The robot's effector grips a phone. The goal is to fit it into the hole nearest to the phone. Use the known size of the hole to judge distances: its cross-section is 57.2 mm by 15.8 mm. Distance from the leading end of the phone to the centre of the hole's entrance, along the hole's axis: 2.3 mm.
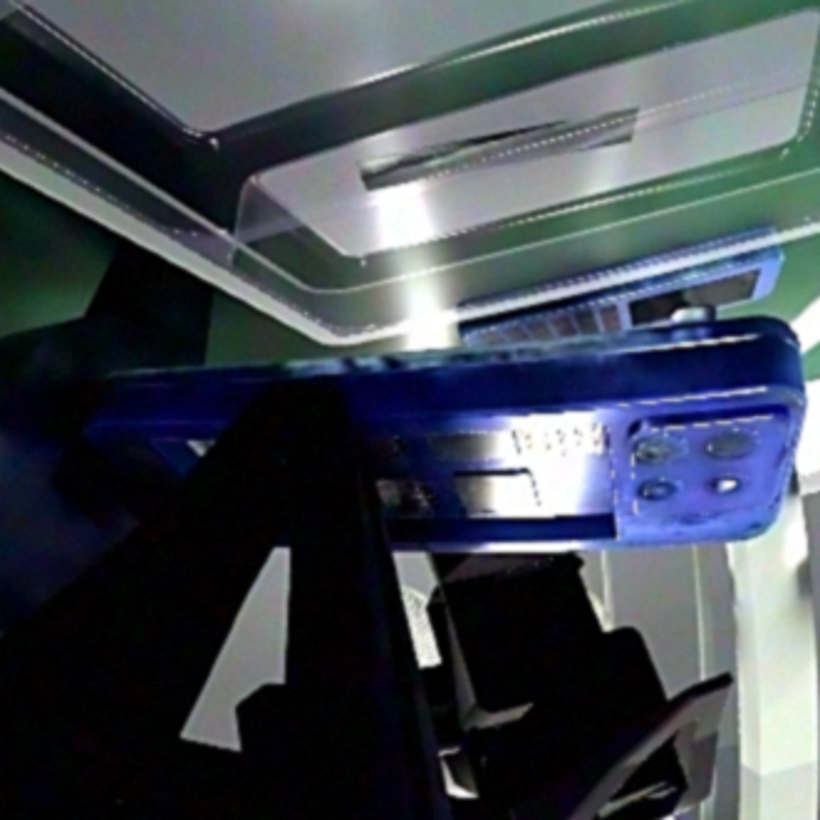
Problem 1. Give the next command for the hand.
Tilt the phone's back end 6° up in the image and 2° farther from the camera, pivoting on its leading end. Shift the phone 11.3 mm down in the image and 2.7 mm closer to the camera. Then slide it straight in.

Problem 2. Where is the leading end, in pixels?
(146,465)

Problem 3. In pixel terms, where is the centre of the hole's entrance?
(134,517)

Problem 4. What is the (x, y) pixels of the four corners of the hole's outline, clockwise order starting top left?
(69,415), (202,543), (190,601), (47,482)

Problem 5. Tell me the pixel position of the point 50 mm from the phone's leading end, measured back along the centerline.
(362,466)

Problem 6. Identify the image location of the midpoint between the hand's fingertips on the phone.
(312,402)

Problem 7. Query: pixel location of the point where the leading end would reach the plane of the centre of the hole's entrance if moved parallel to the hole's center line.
(137,466)
